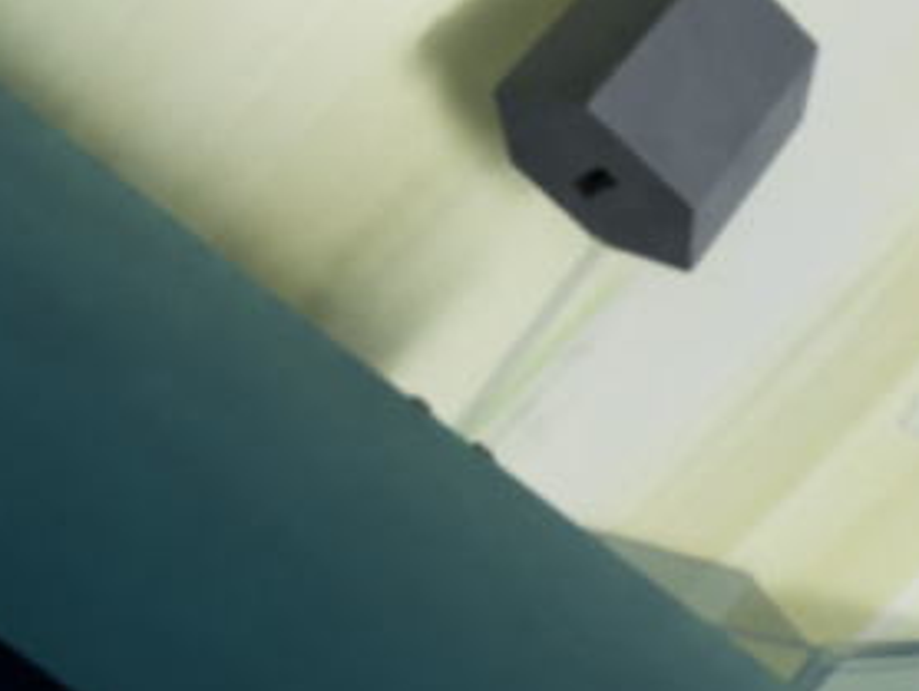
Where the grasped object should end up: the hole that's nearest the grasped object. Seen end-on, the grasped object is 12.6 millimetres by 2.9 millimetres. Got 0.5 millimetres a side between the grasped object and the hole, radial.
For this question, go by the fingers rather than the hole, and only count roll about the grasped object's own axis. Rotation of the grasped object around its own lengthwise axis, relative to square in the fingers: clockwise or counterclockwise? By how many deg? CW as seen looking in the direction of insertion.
9 deg counterclockwise
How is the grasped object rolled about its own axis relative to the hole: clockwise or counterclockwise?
Counterclockwise
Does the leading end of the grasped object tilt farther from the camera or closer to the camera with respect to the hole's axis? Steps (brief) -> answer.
If it were straight, the grasped object would be seen about 70° from end-on
It's seen about 78° from end-on
Its back end leans 78 - 70 = 8° farther from the camera, so its leading end points closer to the camera
=> Closer
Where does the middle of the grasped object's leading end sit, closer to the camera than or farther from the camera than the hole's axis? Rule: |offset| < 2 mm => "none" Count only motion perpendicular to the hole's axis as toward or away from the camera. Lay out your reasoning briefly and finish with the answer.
Leading end at (597, 246), hole at (593, 183)
Gap along the axis ≈ 8.1 mm
Pushed straight in, it lands at (626, 209)
Its miss has a component of 0.0 px farther from the camera
Scale that way ≈ 2.38 px/mm
Offset = 0.0 / 2.38 = 0.0 mm
=> none
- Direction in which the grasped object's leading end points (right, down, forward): [0.61, -0.79, 0.00]
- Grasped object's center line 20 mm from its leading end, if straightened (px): (522, 340)
